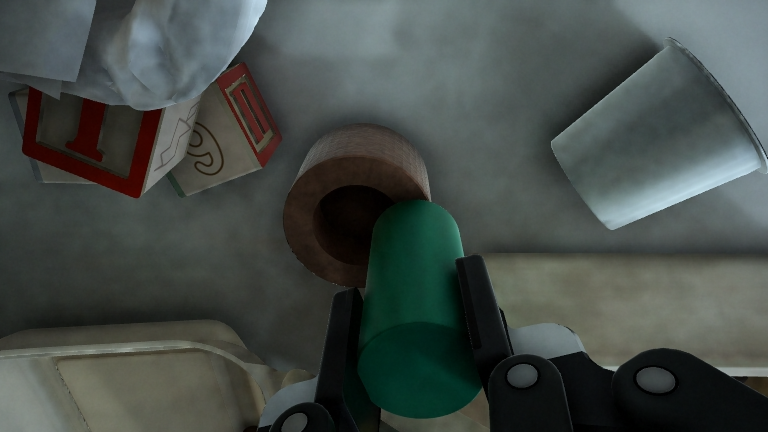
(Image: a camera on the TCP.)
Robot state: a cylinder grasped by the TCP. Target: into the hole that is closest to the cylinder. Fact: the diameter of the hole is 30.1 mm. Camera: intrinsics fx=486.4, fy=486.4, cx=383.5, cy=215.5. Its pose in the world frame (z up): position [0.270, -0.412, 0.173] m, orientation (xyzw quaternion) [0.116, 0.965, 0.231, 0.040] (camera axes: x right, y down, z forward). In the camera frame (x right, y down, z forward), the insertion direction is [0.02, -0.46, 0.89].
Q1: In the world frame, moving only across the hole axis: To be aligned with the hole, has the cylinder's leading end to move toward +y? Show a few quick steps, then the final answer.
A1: Move to the right ≈ -18.9 mm, along [-0.96, 0.27, 0.00]
Move further from the camera ≈ -3.2 mm, along [0.27, 0.96, 0.00]
y: -18.9 × 0.27 + -3.2 × 0.96 = -8.2 mm
So: No
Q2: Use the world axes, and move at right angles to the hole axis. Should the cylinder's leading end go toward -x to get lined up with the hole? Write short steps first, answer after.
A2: Move to the right ≈ -18.9 mm, along [-0.96, 0.27, 0.00]
Move further from the camera ≈ -3.2 mm, along [0.27, 0.96, 0.00]
x: -18.9 × -0.96 + -3.2 × 0.27 = 17.3 mm
So: No
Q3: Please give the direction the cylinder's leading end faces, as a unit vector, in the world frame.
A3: [-0.01, 0.00, -1.00]
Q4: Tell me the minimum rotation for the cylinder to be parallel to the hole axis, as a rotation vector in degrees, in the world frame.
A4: [0, 0, 0]
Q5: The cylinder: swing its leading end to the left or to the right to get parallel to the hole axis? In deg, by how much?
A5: 0°
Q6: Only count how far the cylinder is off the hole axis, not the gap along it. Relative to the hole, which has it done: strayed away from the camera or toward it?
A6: away
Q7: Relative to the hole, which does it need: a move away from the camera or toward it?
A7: toward
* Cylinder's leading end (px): (415, 238)
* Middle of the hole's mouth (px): (358, 226)
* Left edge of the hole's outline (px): (311, 225)
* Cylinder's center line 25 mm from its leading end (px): (418, 282)
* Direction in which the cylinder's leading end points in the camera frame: [0.03, -0.46, 0.89]
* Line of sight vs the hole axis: 29°
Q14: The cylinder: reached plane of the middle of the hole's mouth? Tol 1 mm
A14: Yes
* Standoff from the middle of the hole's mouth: 0.4 mm
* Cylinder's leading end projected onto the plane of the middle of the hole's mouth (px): (415, 237)
